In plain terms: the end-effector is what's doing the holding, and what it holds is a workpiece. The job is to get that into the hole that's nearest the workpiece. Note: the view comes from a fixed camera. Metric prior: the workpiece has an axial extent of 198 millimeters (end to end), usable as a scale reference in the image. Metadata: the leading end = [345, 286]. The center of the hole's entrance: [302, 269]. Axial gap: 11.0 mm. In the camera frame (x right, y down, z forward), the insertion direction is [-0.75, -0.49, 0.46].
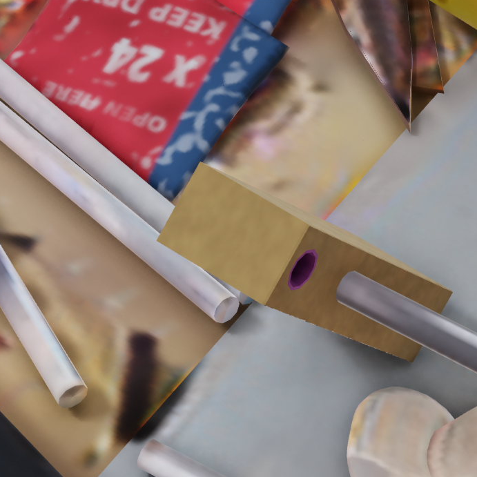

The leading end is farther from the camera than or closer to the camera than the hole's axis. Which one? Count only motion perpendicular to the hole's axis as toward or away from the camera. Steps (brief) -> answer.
Leading end at [345, 286], hole at [302, 269]
Gap along the axis ≈ 11.0 mm
Pushed straight in, it lands at [303, 261]
Its miss has a component of 3.7 px closer to the camera
Scale that way ≈ 2.12 px/mm
Offset = 3.7 / 2.12 = 1.7 mm
Final answer: Closer

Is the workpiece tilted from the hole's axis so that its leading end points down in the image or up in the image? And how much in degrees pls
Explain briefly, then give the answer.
Leading end at [345, 286]
20 mm back along its center line: [426, 327]
If it were straight, that would be at [425, 332]
The difference has a component of 5.4 px up in the image
At about 5.07 px/mm, that's 5.4 / 5.07 = 1.1 mm
Its rear end leans asin(1.1 / 20) = 3° that way, so its leading end points down in the image
Final answer: Down, 3 deg

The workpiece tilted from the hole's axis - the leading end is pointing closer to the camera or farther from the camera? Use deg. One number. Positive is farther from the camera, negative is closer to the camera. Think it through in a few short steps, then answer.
Leading end at [345, 286]
20 mm back along its center line: [426, 327]
If it were straight, that would be at [425, 332]
The difference has a component of 1.8 px closer to the camera
At about 1.96 px/mm, that's 1.8 / 1.96 = 0.9 mm
Its rear end leans asin(0.9 / 20) = 3° that way, so its leading end points farther from the camera
Final answer: +3
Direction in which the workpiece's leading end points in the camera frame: [-0.75, -0.43, 0.50]
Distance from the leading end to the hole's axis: 2.3 mm
